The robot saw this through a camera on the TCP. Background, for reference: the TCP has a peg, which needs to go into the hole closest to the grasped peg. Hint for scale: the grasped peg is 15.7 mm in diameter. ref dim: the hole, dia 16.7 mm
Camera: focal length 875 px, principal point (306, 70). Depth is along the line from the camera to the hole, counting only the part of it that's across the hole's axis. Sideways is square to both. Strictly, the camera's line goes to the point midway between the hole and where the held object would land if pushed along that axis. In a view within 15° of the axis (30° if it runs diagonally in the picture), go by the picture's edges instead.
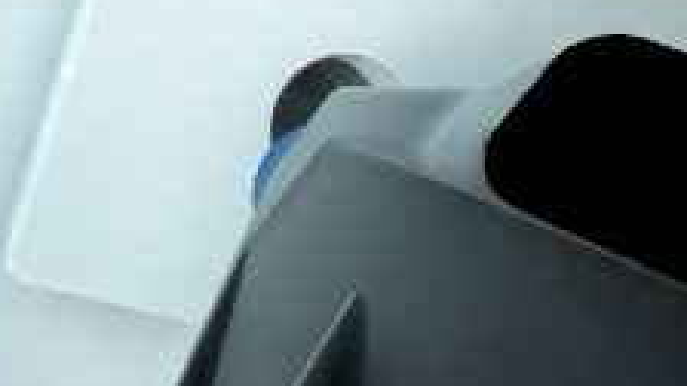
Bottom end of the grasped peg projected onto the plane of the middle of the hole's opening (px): (320, 192)
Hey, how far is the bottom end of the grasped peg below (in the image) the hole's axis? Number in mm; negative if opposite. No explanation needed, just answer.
7.4
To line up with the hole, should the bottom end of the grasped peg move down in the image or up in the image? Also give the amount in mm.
7.4 mm up
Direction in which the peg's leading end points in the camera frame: [-0.25, 0.05, 0.97]
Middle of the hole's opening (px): (346, 130)
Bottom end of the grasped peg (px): (322, 194)
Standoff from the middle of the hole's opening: 1.2 mm
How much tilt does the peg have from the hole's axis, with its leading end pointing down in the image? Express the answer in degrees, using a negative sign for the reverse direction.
4
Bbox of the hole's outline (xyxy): [271, 54, 418, 206]
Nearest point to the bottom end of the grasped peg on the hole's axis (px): (349, 131)
